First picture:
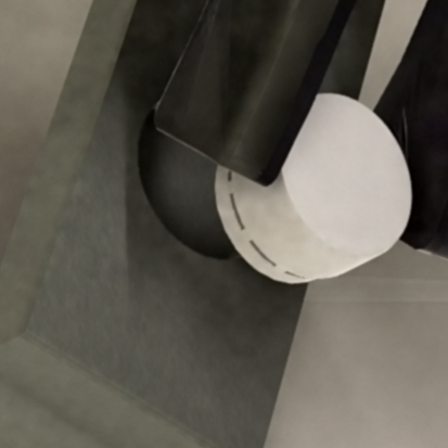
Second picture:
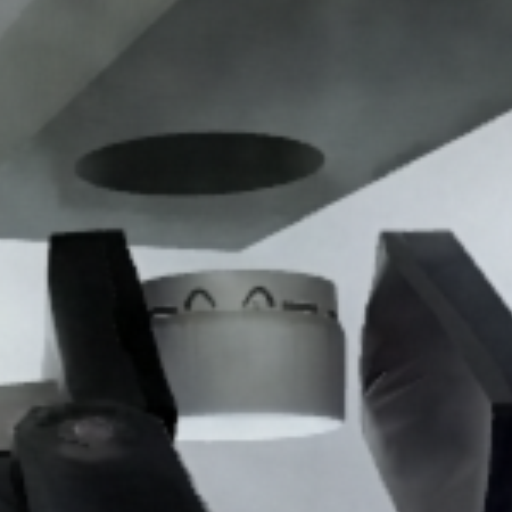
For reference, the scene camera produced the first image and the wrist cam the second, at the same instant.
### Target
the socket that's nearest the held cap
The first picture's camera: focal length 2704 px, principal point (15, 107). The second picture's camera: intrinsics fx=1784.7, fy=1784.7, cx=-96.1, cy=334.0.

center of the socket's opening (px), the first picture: (210, 173)
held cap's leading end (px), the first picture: (279, 205)
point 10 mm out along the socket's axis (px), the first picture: (257, 149)
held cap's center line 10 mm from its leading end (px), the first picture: (329, 181)
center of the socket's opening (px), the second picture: (198, 166)
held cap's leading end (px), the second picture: (226, 290)
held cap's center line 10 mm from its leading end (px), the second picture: (230, 392)
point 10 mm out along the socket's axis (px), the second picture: (200, 270)
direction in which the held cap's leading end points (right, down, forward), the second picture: [0.00, -0.99, 0.16]
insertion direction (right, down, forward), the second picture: [0.00, -0.99, 0.17]
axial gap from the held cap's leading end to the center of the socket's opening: 0.0106 m
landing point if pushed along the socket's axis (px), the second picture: (223, 184)
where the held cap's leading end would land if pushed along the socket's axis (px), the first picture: (228, 228)
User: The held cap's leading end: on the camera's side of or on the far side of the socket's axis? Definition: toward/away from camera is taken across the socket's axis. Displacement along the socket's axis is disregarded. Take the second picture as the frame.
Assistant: far side
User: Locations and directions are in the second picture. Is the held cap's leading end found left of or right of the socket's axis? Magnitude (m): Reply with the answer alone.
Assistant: right, 0.0024 m
